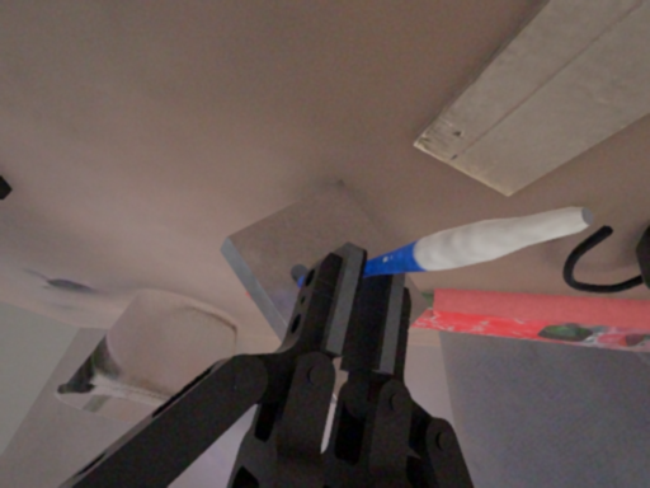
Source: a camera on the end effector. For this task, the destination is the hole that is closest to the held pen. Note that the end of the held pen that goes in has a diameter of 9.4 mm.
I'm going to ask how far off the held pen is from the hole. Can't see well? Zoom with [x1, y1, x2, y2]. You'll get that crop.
[230, 220, 360, 350]
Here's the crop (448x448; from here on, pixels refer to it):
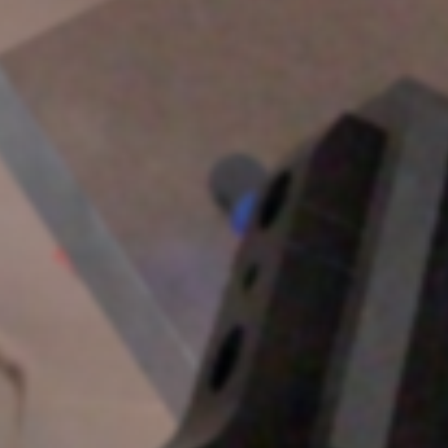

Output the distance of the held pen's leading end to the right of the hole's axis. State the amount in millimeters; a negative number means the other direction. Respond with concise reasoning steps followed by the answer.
Leading end at [234, 224], hole at [241, 186]
Gap along the axis ≈ 3.2 mm
Pushed straight in, it lands at [227, 229]
Its miss has a component of 12.7 px left
Scale that way ≈ 5.43 px/mm
Offset = 12.7 / 5.43 = 2.3 mm
Final answer: -2.3

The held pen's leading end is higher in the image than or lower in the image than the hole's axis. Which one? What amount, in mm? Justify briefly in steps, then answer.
Leading end at [234, 224], hole at [241, 186]
Gap along the axis ≈ 3.2 mm
Pushed straight in, it lands at [227, 229]
Its miss has a component of 44.3 px toward the bottom of the picture
Scale that way ≈ 5.62 px/mm
Offset = 44.3 / 5.62 = 7.9 mm
Final answer: lower, 7.9 mm
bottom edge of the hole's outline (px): [240, 220]
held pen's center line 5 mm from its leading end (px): [243, 222]
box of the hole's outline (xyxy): [209, 153, 272, 220]
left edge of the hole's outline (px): [208, 181]
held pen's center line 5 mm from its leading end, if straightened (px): [245, 216]
